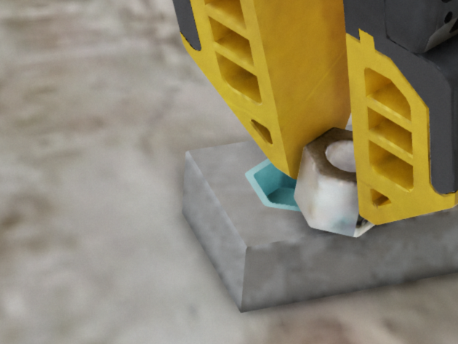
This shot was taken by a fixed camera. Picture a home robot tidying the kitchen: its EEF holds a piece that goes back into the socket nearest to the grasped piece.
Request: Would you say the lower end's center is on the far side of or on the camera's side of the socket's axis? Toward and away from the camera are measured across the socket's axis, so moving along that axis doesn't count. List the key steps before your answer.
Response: Lower end at (339,206), socket at (301,182)
Gap along the axis ≈ 2.9 mm
Pushed straight in, it lands at (338,217)
Its miss has a component of 31.9 px towards the camera
Scale that way ≈ 2.71 px/mm
Offset = 31.9 / 2.71 = 11.8 mm
=> camera's side
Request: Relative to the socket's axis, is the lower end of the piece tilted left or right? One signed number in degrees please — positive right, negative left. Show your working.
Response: Lower end at (339,206)
10 mm back along its center line: (347,170)
If it were straight, that would be at (343,167)
The difference has a component of 4.1 px right
At about 4.8 px/mm, that's 4.1 / 4.8 = 0.9 mm
Its rear end leans asin(0.9 / 10) = 5° that way, so its lower end points left
=> -5
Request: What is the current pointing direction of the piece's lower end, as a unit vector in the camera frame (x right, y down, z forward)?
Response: [-0.17, 0.79, 0.59]
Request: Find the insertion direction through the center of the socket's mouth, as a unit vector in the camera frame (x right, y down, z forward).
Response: [-0.09, 0.84, 0.53]
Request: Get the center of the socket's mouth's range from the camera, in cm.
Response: 52.3 cm
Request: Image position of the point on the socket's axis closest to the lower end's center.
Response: (302,171)
